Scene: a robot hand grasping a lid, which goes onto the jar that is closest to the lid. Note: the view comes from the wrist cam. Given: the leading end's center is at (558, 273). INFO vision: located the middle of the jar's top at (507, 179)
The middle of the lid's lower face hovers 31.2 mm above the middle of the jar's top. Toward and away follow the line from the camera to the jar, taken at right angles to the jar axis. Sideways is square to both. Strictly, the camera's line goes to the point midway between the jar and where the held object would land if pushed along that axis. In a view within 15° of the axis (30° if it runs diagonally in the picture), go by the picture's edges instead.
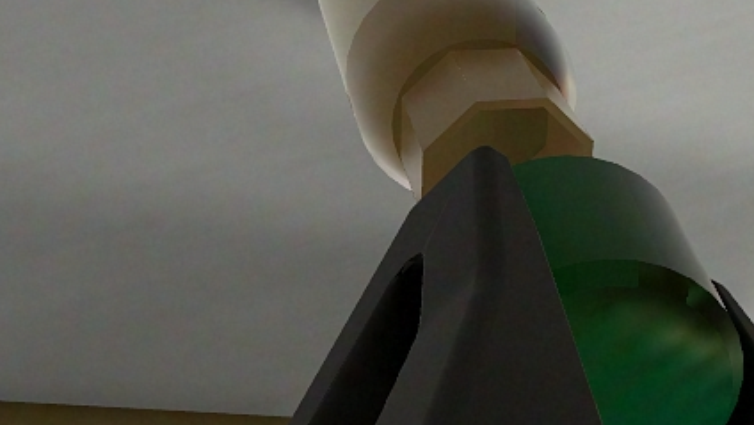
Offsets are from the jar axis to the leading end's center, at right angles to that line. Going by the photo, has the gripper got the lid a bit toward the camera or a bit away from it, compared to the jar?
A bit toward the camera, 4.5 mm.
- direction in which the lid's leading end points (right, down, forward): [-0.19, -0.45, 0.87]
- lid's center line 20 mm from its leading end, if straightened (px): (609, 378)
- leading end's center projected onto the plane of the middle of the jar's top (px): (500, 153)
